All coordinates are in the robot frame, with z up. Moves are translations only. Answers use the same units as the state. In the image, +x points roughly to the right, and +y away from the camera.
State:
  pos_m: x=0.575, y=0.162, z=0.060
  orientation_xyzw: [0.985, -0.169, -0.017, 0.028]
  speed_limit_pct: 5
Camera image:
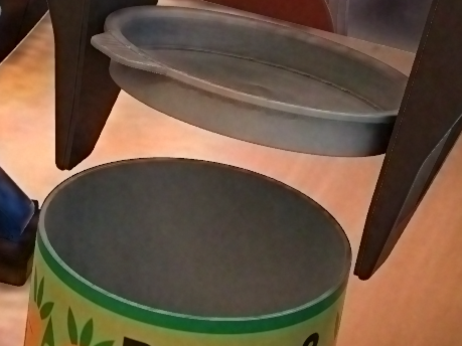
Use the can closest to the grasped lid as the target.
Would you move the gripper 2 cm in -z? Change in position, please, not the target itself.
x=0.000, y=0.000, z=-0.020
